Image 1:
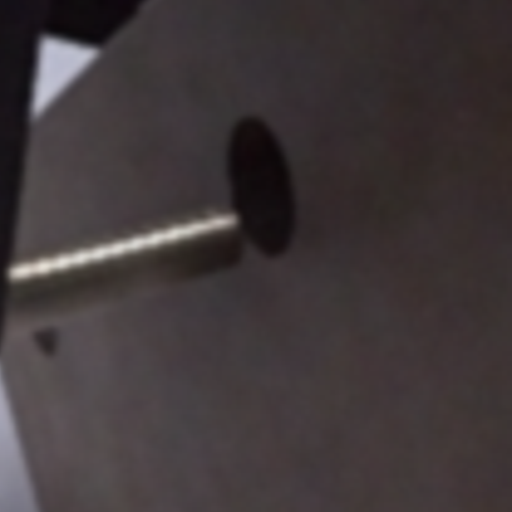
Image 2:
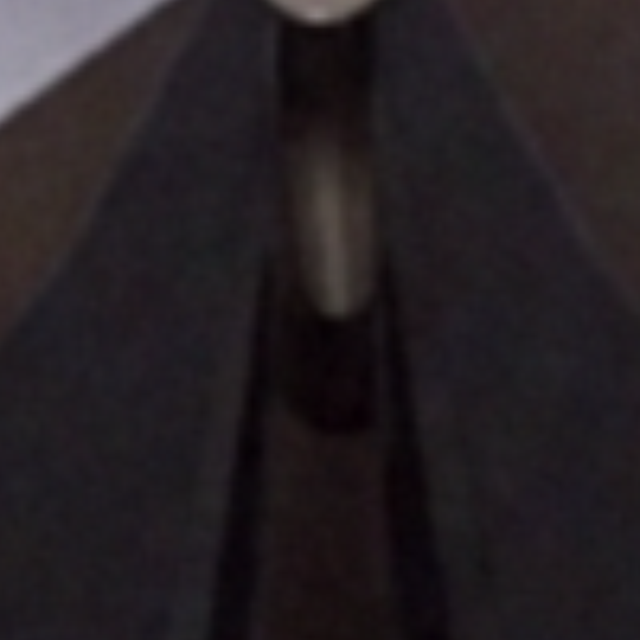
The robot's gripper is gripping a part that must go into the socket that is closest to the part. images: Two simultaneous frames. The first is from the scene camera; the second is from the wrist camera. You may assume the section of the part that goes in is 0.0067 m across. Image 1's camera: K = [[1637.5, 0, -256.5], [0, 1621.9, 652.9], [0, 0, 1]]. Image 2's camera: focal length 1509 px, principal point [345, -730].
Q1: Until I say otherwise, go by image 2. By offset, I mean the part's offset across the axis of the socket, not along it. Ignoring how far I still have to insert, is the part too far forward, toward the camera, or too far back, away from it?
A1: It's too far back.
